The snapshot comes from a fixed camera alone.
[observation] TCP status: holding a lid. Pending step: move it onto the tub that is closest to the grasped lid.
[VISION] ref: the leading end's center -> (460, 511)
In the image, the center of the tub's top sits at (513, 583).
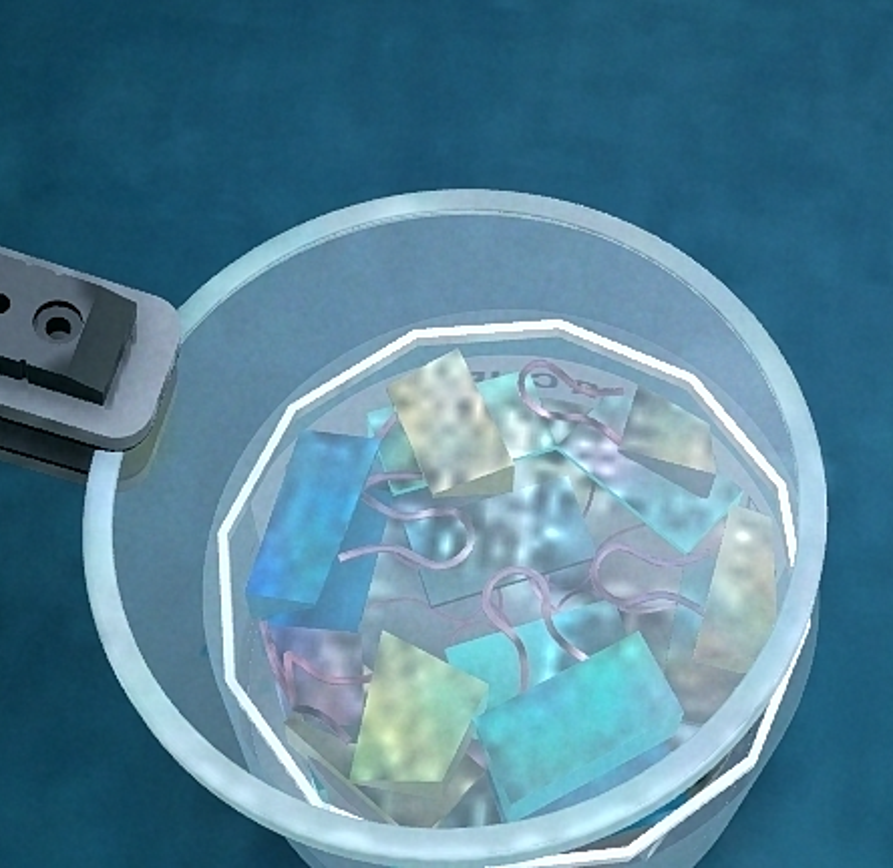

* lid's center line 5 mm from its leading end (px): (458, 495)
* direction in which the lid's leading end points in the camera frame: [-0.03, 0.46, 0.89]
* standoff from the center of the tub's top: 38.6 mm
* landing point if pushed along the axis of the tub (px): (456, 606)
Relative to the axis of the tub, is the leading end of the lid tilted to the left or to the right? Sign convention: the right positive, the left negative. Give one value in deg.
5
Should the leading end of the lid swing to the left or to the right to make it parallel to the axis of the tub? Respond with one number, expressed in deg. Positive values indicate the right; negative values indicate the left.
-5
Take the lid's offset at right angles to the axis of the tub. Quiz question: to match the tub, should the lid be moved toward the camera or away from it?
Away from it
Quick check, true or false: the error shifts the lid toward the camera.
True
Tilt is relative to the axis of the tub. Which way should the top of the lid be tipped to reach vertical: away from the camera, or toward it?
toward
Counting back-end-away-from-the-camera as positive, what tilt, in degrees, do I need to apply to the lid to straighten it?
-2 degrees
